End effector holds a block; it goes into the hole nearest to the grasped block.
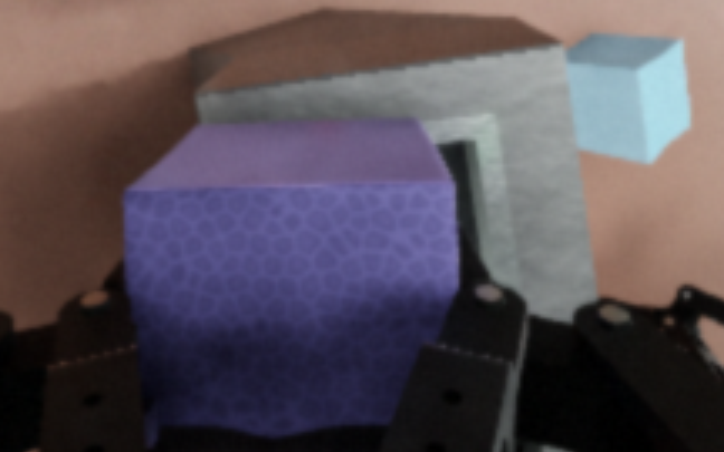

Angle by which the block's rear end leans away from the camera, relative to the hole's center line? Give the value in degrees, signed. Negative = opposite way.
-5.3
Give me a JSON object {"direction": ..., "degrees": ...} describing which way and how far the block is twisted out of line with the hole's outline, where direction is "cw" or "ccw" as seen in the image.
{"direction": "cw", "degrees": 6.2}
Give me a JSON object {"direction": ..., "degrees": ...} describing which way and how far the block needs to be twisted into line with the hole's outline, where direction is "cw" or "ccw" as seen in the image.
{"direction": "ccw", "degrees": 6.2}
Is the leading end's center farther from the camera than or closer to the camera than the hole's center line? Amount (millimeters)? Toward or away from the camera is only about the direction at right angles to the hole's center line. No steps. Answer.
8.3 mm closer
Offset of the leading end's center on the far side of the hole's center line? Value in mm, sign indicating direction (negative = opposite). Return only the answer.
-8.3
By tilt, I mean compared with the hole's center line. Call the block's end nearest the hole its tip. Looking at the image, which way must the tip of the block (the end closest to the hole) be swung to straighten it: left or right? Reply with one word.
right
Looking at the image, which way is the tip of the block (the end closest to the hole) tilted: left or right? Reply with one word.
left
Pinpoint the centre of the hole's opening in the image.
[377, 265]
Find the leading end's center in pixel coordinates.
[310, 234]
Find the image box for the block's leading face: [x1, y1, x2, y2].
[194, 116, 429, 351]
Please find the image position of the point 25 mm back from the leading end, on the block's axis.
[305, 273]
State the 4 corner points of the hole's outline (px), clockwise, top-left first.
[247, 167], [476, 138], [509, 365], [283, 384]
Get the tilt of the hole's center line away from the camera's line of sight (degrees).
27.0
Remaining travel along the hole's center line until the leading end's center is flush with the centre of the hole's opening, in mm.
4.4 mm
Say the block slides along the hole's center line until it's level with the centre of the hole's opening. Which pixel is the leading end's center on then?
[312, 227]
